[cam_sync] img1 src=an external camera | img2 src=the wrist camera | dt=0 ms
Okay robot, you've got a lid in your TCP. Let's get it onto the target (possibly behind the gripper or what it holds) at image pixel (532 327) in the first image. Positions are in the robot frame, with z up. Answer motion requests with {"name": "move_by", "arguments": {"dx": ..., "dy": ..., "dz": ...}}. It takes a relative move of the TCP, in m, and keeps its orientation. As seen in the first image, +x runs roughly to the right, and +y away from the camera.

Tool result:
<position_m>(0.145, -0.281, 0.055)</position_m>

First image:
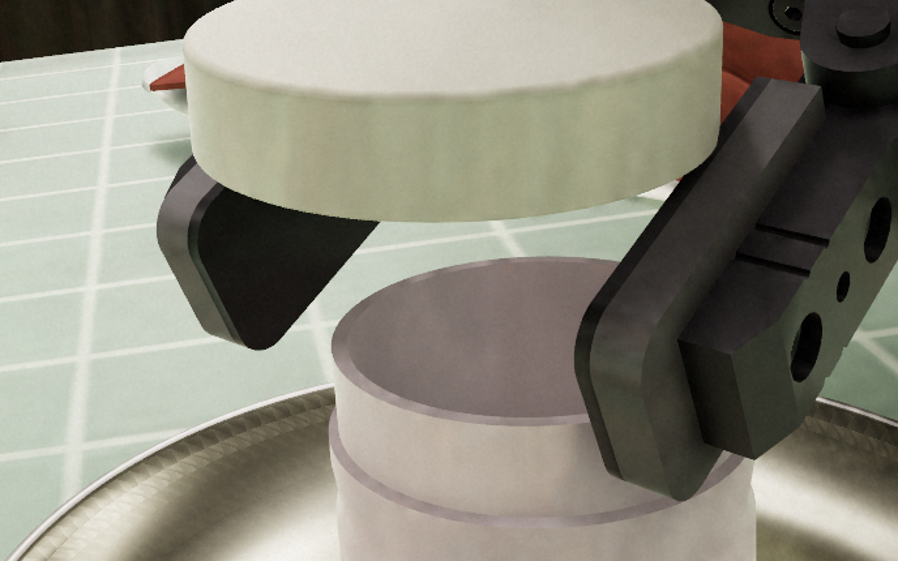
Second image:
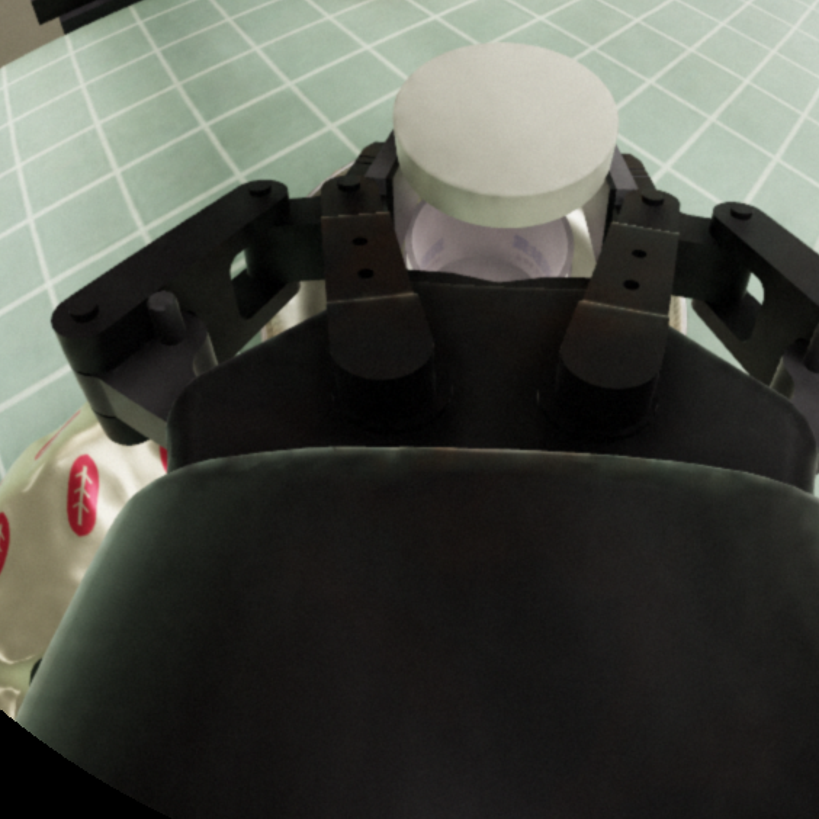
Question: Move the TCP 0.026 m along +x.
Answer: {"name": "move_by", "arguments": {"dx": 0.026, "dy": 0.000, "dz": 0.000}}
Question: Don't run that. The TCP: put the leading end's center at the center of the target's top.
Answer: {"name": "move_by", "arguments": {"dx": 0.007, "dy": 0.008, "dz": -0.026}}
